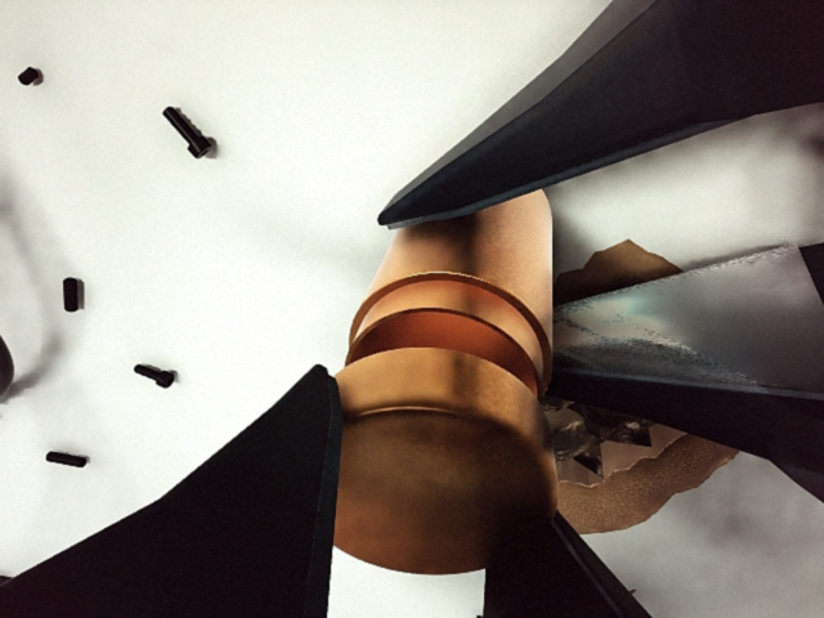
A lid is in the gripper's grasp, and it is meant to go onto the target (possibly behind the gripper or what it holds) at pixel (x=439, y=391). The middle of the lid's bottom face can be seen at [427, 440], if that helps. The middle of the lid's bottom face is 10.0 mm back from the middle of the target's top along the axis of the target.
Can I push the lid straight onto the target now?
Not yet. Tilt the lid's rear end 7° left, pivoting on its leading end. Then guide it straight on.
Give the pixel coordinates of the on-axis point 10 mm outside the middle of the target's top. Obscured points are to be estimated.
[428, 439]
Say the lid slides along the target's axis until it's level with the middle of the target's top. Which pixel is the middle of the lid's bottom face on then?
[438, 393]
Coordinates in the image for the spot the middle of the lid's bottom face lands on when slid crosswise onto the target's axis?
[428, 439]
